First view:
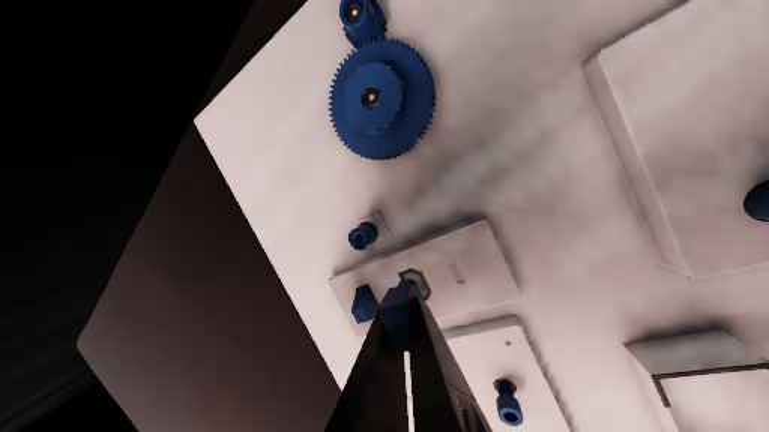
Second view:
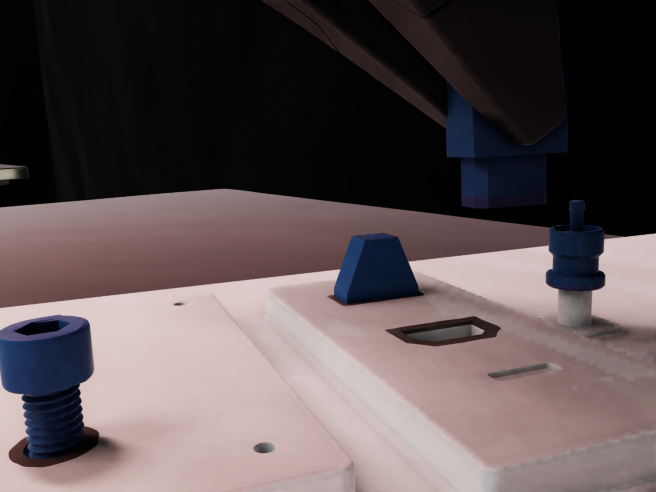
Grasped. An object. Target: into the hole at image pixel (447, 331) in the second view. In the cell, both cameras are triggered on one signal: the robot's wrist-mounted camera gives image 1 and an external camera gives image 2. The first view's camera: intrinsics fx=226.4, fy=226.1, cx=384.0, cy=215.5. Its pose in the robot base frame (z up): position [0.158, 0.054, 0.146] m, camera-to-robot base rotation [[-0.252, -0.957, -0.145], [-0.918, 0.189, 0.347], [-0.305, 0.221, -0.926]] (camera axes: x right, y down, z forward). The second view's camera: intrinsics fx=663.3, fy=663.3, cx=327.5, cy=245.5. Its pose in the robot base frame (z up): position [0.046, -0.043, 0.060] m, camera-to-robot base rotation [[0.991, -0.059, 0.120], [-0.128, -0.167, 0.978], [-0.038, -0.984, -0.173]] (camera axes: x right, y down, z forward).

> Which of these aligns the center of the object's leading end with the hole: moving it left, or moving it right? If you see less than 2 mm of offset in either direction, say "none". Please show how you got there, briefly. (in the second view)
Leading end at (506, 204), hole at (447, 331)
Gap along the axis ≈ 28.4 mm
Pushed straight in, it lands at (505, 336)
Its miss has a component of 57.4 px right
Scale that way ≈ 4.69 px/mm
Offset = 57.4 / 4.69 = 12.2 mm
Final answer: Left
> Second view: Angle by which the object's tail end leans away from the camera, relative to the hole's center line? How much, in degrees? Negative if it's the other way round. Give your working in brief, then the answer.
If it were straight, the object would be seen about 83° from end-on
It's seen about 84° from end-on
Its tail end leans 84 - 83 = 1° away from the camera, so its leading end points toward the camera
Final answer: 1
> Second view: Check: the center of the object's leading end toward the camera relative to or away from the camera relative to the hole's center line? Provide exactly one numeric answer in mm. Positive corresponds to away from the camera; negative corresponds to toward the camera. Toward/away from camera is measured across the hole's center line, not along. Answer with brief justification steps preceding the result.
The second view: leading end at (506, 204), hole at (447, 331)
The first view: leading end at (413, 293), hole at (416, 285)
Let g be the gap along the axis, d the offset away from the second view's camera, and s the offset to the right in the second view
s ≈ 12.2 mm
In the second view it looks 26.3 mm out along the axis: 0.95 g + 0.3 d - 0.01 s = 26.3
In the first view it looks -0.1 mm across the axis (right is positive): -0.98 d - 0.18 s = -0.1
Solving: g = 28.5 mm, d = -2.1 mm
Final answer: -2.1
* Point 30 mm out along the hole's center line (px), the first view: (405, 314)
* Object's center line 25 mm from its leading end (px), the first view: (400, 327)
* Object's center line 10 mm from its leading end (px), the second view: (505, 156)
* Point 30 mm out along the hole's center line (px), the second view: (446, 196)
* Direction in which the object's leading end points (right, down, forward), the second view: [0.05, 0.99, 0.15]
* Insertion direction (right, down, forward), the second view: [0.04, 0.98, 0.17]
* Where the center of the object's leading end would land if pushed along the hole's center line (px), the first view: (421, 269)
